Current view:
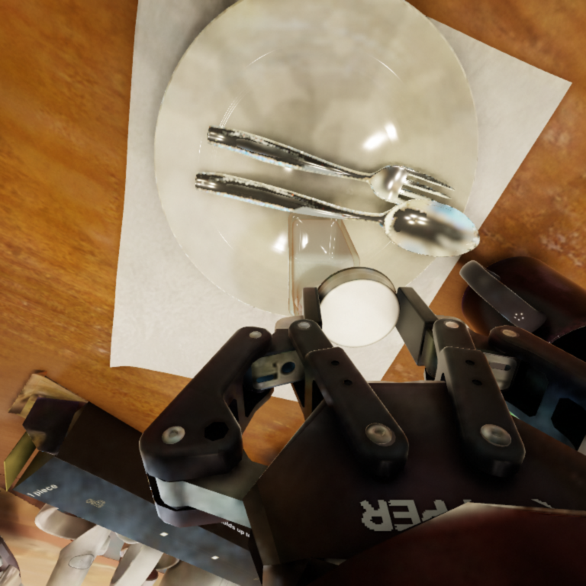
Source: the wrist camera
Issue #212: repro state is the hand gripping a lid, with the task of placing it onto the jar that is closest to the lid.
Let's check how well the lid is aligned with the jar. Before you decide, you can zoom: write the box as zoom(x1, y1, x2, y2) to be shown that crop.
zoom(250, 180, 480, 410)
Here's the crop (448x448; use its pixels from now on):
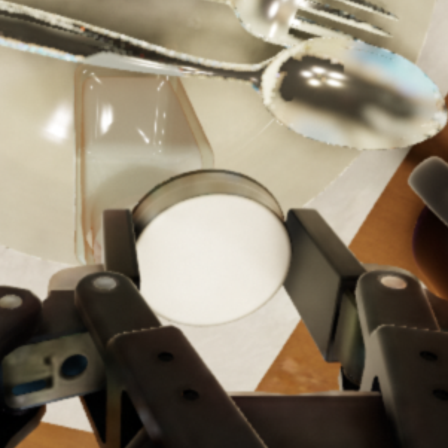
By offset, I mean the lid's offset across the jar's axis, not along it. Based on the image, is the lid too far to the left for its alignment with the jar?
No
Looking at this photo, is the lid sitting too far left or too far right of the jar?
It's sitting too far right.
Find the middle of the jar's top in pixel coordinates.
[150, 250]
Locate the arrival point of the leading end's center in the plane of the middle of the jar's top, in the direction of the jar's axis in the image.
[198, 228]
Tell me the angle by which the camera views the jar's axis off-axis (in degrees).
34°
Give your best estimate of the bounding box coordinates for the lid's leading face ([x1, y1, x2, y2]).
[121, 167, 284, 305]
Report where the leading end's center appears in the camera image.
[202, 240]
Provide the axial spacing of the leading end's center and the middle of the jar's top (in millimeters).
6.3 mm
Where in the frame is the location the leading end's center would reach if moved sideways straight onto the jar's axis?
[152, 263]
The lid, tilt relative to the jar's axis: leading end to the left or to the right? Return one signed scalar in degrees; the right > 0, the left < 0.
0
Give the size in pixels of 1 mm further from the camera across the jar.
2.9
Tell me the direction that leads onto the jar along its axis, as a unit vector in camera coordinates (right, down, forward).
[-0.02, -0.51, 0.86]
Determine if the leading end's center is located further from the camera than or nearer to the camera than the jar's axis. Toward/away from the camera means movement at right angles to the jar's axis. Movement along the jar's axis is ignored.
nearer
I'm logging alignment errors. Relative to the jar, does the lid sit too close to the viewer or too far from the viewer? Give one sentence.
It sits too close to the viewer.
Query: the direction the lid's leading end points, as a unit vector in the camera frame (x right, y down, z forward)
[-0.01, -0.51, 0.86]
